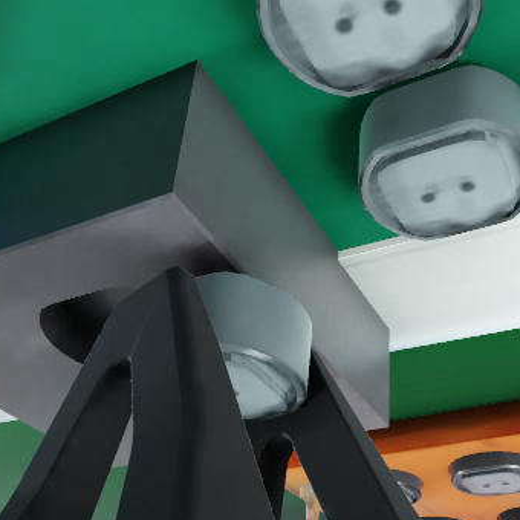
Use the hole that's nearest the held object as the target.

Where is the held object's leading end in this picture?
(223, 317)
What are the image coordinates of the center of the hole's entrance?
(131, 337)
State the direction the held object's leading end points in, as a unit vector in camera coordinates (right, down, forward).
[0.09, -0.87, 0.48]
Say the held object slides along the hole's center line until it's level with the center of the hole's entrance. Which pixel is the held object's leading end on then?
(227, 286)
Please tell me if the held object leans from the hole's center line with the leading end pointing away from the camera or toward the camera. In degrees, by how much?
1.2° toward
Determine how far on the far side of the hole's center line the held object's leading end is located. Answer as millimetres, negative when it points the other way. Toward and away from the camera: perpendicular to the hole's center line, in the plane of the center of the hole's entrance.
-22.0
